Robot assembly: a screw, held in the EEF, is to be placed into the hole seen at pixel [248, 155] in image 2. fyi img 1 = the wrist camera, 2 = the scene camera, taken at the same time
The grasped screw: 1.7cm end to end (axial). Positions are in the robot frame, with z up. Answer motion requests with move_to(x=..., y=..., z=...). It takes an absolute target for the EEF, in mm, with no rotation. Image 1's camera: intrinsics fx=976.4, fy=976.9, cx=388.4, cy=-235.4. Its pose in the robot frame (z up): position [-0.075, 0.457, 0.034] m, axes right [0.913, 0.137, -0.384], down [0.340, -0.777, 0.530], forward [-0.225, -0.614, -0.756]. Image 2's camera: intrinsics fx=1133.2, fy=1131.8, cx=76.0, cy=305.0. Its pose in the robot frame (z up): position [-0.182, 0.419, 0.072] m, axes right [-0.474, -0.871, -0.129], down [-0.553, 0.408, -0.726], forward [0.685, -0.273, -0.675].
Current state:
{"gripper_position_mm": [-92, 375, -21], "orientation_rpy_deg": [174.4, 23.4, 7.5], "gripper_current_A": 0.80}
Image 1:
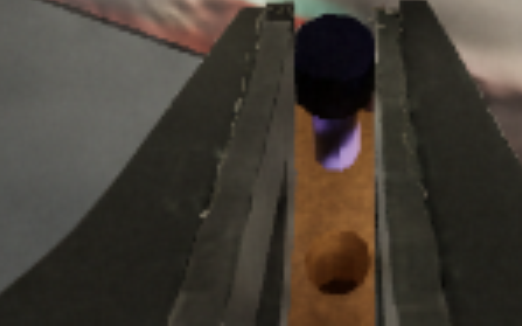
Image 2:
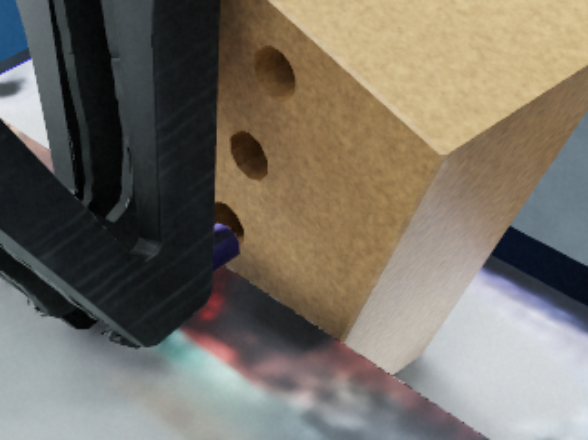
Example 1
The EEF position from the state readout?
[-92, 375, -21]
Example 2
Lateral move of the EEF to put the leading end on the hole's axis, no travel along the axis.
move_to(x=-89, y=375, z=-14)
